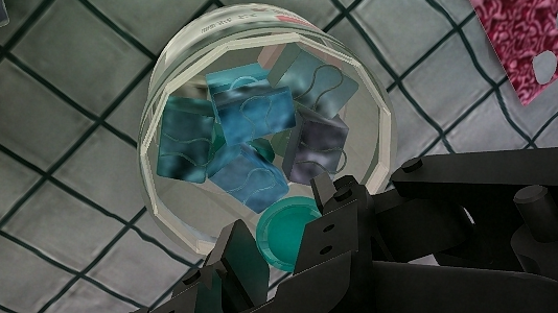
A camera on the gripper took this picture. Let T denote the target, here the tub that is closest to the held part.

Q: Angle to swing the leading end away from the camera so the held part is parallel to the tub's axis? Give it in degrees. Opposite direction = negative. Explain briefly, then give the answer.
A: Leading end at (295, 230)
10 mm back along its center line: (299, 246)
If it were straight, that would be at (302, 248)
The difference has a component of 3.0 px towards the camera
At about 2.21 px/mm, that's 3.0 / 2.21 = 1.4 mm
Its rear end leans asin(1.4 / 10) = 8° that way, so its leading end points away from the camera
Answer: -8
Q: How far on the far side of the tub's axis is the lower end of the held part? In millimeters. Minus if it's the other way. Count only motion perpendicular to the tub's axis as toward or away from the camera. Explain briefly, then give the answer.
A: Leading end at (295, 230), tub at (274, 163)
Gap along the axis ≈ 14.0 mm
Pushed straight in, it lands at (286, 209)
Its miss has a component of 46.5 px away from the camera
Scale that way ≈ 2.16 px/mm
Offset = 46.5 / 2.16 = 21.5 mm
Answer: +21.5
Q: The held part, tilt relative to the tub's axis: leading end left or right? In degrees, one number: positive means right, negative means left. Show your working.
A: Leading end at (295, 230)
10 mm back along its center line: (299, 246)
If it were straight, that would be at (302, 248)
The difference has a component of 2.3 px left
At about 2.89 px/mm, that's 2.3 / 2.89 = 0.8 mm
Its rear end leans asin(0.8 / 10) = 5° that way, so its leading end points right
Answer: +5
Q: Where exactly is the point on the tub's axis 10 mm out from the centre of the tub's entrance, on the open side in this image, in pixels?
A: (280, 176)
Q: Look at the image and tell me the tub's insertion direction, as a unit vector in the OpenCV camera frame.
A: [-0.22, -0.40, 0.89]
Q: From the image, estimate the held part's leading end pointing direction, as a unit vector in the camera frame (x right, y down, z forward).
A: [-0.10, -0.31, 0.94]
